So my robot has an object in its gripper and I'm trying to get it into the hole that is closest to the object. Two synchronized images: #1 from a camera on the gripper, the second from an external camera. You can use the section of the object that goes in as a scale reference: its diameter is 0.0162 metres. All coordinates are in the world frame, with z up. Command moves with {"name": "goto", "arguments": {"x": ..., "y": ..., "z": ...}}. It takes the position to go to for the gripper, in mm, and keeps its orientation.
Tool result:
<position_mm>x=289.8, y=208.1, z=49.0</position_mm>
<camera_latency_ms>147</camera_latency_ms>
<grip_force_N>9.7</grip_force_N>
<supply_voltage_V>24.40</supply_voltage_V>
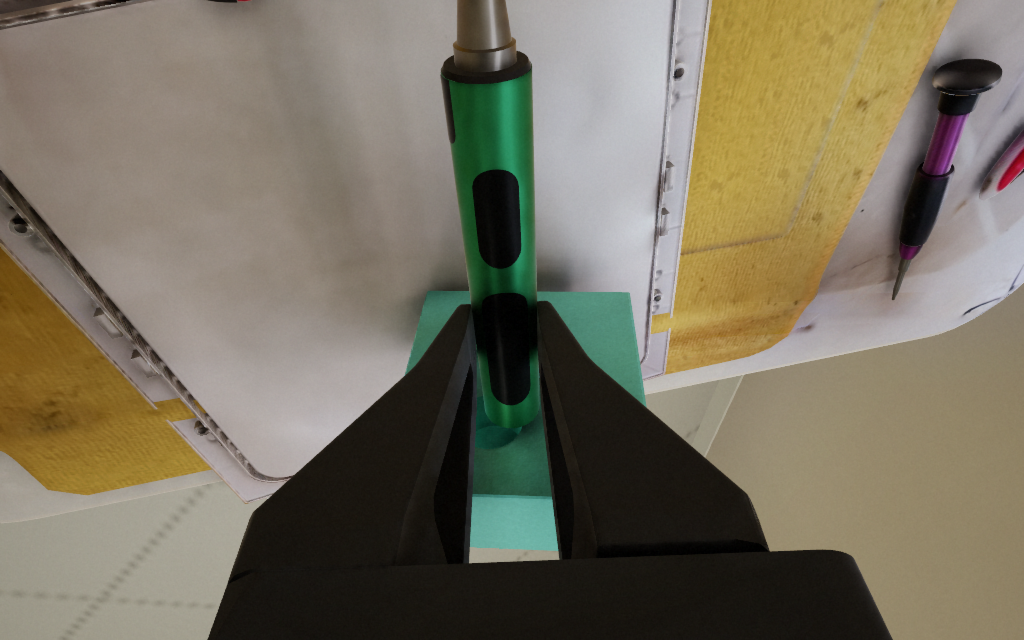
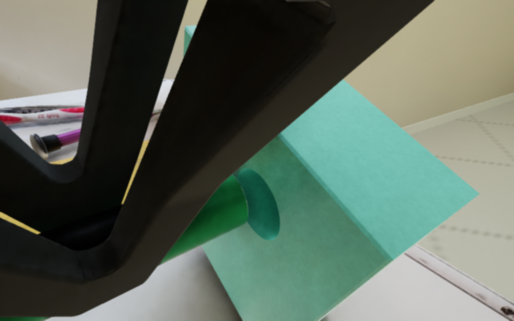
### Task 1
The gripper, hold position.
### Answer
{"name": "goto", "arguments": {"x": 289.8, "y": 208.1, "z": 49.0}}
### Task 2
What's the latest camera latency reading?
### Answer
147 ms
